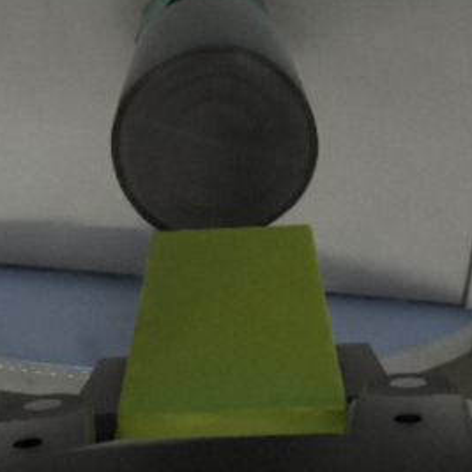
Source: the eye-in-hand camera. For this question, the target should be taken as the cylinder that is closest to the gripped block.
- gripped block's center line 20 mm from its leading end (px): [235, 355]

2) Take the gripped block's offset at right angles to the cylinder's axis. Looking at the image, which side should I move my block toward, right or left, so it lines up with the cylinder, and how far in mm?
Left, 2 mm

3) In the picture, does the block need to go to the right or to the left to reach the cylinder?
It needs to go to the left.
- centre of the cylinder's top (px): [214, 146]

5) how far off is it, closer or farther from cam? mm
farther, 21 mm

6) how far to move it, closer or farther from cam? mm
closer, 21 mm
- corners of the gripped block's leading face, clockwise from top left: [152, 230], [311, 222], [315, 369], [161, 377]

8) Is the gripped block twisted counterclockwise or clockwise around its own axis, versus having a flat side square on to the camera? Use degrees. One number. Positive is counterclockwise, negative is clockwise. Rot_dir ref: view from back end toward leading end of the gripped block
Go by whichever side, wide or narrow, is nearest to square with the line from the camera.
+2
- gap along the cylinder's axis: 29 mm
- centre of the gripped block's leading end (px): [235, 300]
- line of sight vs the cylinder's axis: 20 degrees
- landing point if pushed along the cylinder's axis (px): [230, 236]

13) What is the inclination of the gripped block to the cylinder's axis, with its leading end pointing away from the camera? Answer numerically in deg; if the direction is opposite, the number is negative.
+2

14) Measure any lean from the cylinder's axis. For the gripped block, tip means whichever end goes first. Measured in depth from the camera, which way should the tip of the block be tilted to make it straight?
Toward the camera
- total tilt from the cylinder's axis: 3 degrees
